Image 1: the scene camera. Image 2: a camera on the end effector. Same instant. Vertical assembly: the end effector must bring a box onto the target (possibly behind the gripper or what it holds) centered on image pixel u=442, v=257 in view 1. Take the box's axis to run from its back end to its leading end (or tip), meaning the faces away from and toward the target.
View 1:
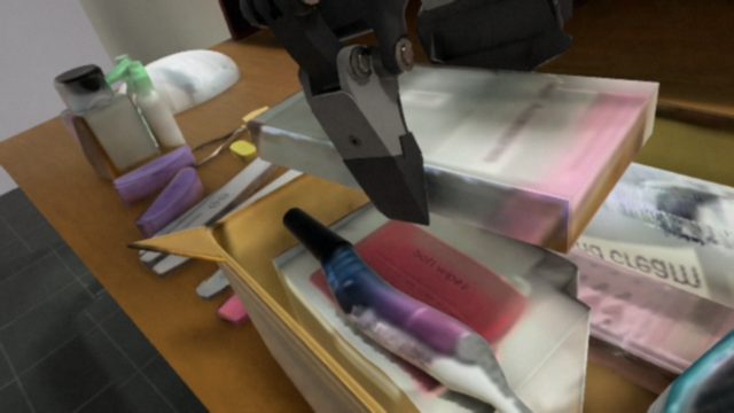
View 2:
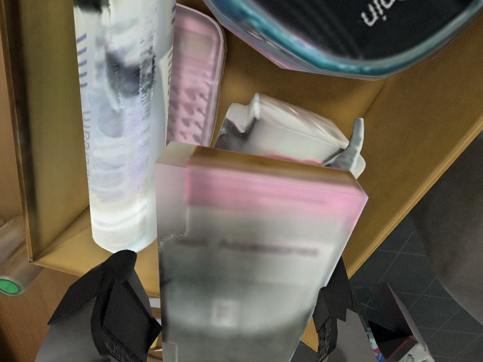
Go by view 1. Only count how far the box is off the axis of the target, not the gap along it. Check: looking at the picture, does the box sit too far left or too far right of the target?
Too far right

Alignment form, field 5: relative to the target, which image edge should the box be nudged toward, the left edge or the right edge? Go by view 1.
Left edge

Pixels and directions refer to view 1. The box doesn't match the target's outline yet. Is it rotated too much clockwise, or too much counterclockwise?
It's rotated too much counterclockwise.

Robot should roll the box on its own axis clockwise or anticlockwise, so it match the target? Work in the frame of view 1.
clockwise

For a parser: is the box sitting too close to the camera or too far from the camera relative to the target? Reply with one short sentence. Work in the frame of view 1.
It is too close to the camera.

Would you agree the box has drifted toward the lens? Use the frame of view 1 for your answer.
Yes
